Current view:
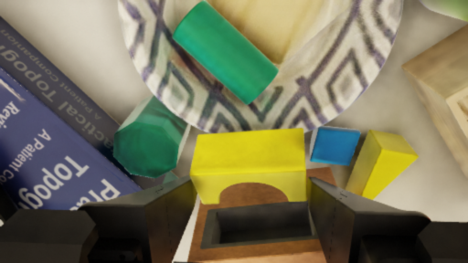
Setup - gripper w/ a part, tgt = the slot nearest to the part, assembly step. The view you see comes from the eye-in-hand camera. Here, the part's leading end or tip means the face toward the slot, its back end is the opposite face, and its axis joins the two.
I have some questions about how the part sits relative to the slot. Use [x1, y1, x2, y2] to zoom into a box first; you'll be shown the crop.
[160, 63, 360, 263]
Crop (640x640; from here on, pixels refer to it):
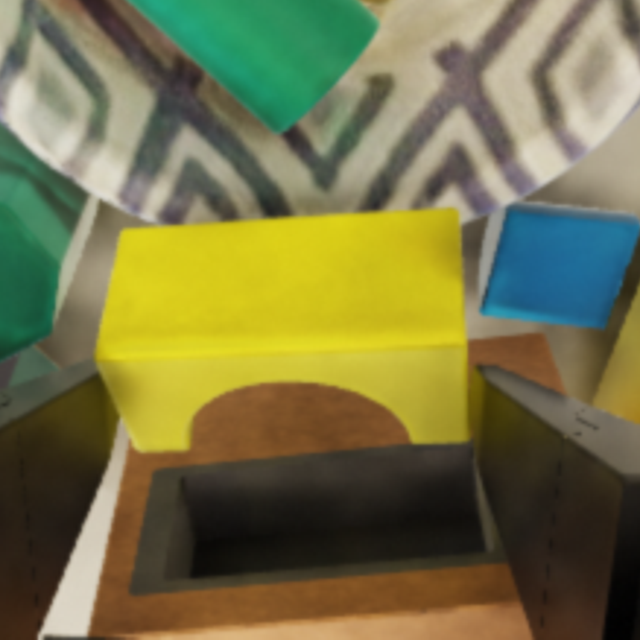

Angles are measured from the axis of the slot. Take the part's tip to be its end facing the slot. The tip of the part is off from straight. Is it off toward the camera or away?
away

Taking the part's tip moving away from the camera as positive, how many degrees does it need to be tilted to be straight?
-21°

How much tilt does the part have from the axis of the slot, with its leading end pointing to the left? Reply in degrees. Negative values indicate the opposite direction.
-2

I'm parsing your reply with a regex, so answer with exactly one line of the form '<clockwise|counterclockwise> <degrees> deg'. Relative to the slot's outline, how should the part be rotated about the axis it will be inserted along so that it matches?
counterclockwise 5 deg

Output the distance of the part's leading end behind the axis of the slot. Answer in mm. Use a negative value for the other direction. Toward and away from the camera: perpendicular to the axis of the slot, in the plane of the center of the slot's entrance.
+0.7

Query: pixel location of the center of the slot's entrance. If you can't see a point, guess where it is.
(325, 510)

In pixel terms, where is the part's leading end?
(302, 381)

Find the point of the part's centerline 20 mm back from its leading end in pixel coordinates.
(287, 316)

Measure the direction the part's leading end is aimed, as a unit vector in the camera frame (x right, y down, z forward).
[0.18, 0.67, 0.72]

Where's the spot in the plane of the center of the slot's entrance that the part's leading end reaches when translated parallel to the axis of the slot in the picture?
(323, 508)

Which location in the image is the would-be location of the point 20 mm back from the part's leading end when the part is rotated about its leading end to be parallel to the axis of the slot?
(287, 288)
